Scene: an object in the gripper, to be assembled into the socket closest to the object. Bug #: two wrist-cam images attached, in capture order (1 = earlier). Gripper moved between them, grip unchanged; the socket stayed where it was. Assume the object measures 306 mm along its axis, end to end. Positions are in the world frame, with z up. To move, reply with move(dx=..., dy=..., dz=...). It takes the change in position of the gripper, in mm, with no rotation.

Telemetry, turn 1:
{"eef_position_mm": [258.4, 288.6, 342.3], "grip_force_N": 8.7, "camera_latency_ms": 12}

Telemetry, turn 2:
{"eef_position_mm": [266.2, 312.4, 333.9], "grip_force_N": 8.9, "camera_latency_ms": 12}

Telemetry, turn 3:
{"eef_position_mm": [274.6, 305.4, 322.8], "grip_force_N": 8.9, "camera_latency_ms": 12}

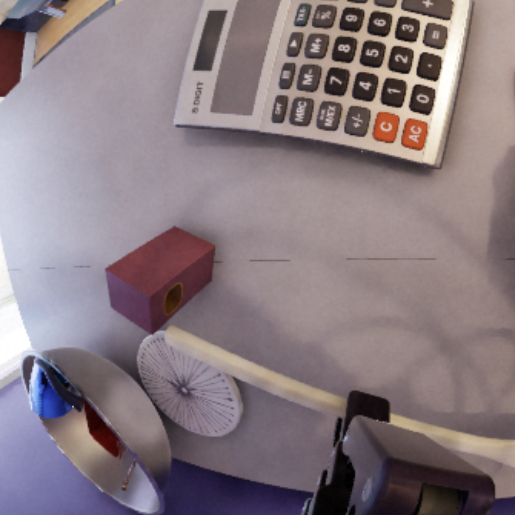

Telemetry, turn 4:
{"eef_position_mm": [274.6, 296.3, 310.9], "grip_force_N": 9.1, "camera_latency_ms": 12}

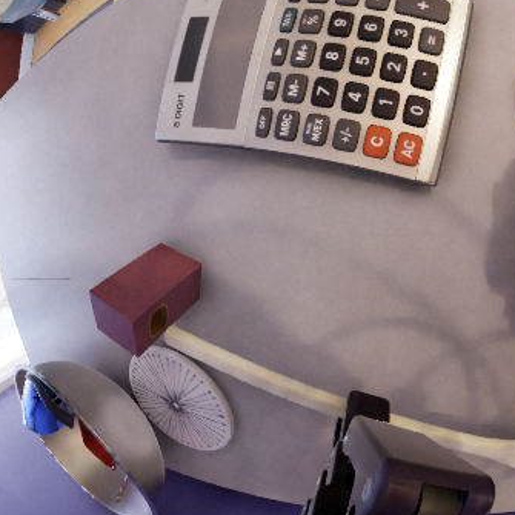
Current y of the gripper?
296.3

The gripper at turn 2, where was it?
[266.2, 312.4, 333.9]
